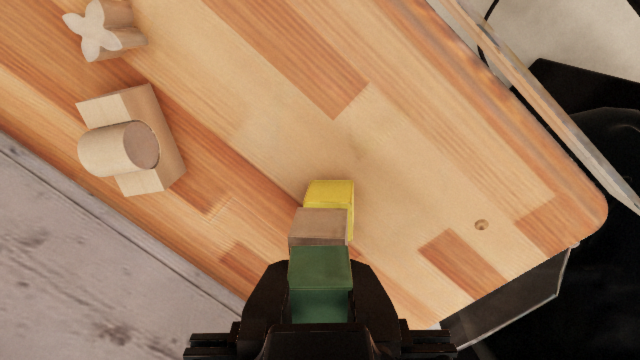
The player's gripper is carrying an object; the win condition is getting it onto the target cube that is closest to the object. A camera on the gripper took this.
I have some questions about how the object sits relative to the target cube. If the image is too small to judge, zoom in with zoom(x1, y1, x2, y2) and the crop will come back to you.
zoom(250, 200, 390, 340)
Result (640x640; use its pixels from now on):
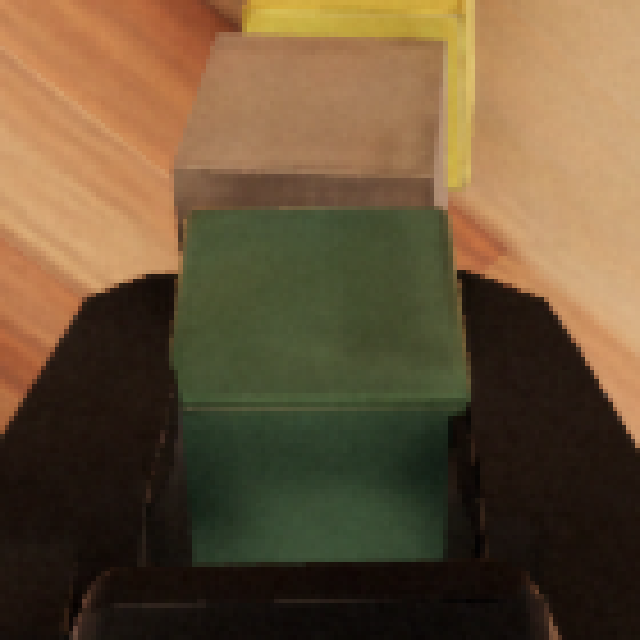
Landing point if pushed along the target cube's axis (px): (322, 279)
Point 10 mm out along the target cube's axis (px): (294, 336)
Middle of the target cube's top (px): (306, 276)
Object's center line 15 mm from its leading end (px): (318, 405)
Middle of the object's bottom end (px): (318, 303)
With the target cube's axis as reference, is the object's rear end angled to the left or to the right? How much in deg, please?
7° right
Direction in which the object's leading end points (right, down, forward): [0.00, -0.47, 0.88]
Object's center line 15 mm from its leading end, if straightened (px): (300, 401)
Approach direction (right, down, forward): [0.12, -0.45, 0.89]
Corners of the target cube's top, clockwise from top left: (168, 167), (435, 178), (436, 379), (188, 364)
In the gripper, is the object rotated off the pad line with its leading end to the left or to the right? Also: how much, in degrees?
0°
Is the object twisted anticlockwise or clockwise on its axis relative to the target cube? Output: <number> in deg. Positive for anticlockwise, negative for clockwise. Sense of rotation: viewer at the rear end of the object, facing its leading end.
-2
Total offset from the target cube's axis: 2 mm
